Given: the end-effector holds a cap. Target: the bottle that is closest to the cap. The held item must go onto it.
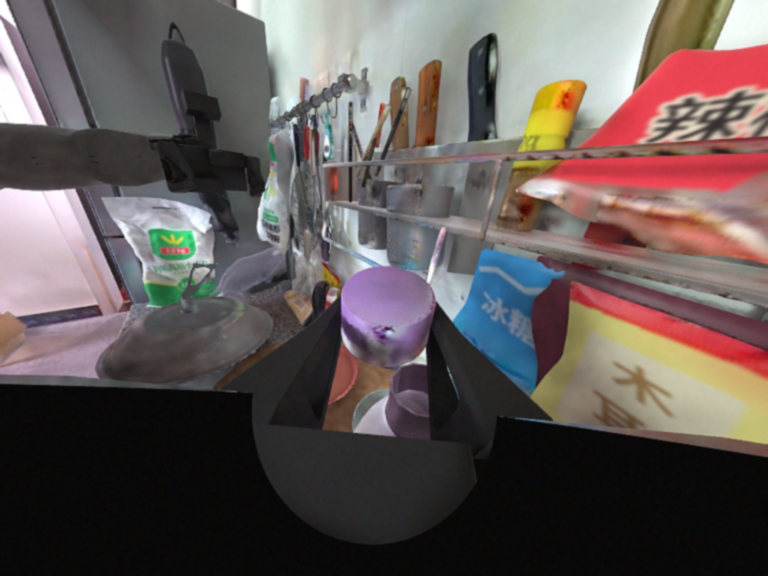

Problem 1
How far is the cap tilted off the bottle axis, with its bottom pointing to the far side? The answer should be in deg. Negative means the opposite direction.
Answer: +15

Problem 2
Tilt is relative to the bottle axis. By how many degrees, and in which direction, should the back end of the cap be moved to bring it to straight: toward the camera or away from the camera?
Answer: 15°, away from the camera
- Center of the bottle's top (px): x=423, y=386
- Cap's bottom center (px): x=385, y=328
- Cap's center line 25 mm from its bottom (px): x=388, y=295
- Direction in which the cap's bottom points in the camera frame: [-0.07, 0.77, 0.63]
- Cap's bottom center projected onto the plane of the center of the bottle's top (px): x=379, y=381
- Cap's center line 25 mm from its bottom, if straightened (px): x=389, y=288
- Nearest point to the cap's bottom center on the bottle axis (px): x=434, y=334
